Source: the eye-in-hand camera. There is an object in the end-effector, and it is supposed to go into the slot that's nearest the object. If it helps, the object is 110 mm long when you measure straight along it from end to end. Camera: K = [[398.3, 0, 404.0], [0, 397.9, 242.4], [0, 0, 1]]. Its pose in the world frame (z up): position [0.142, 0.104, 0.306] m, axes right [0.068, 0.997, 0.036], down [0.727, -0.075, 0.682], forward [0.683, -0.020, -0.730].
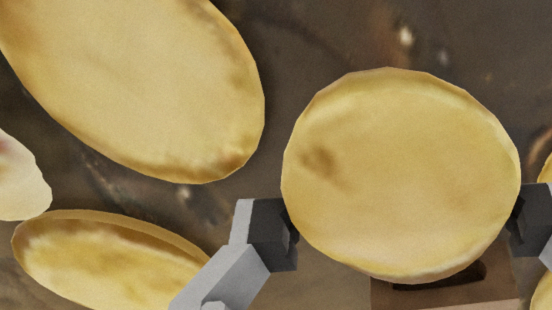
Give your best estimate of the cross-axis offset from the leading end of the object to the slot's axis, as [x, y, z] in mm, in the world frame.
[-0.7, 7.1, -0.7]
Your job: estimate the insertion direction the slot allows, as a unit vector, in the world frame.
[0.97, 0.07, -0.25]
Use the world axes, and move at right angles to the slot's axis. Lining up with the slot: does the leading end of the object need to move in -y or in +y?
+y
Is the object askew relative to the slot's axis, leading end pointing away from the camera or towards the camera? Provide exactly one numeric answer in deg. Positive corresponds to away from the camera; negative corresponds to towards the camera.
+6
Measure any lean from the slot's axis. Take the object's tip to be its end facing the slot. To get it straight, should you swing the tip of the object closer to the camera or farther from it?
closer
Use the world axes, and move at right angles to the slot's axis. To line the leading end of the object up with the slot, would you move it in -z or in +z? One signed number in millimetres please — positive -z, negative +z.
+0.7
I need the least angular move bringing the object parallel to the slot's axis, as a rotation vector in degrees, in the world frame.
[0, -6, 0]
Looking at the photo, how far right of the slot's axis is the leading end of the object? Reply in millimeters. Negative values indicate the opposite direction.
-7.1
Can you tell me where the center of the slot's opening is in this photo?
(437, 275)
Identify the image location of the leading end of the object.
(420, 277)
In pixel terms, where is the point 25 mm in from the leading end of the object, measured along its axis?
(416, 254)
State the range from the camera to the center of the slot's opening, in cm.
17.6 cm
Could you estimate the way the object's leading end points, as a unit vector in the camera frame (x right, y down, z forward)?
[0.11, 0.43, 0.90]
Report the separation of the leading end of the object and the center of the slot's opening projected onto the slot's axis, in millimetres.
1.3
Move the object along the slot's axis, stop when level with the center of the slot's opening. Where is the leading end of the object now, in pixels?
(421, 278)
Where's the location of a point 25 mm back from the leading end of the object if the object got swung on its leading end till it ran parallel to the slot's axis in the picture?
(415, 248)
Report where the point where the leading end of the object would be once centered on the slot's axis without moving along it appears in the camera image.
(436, 274)
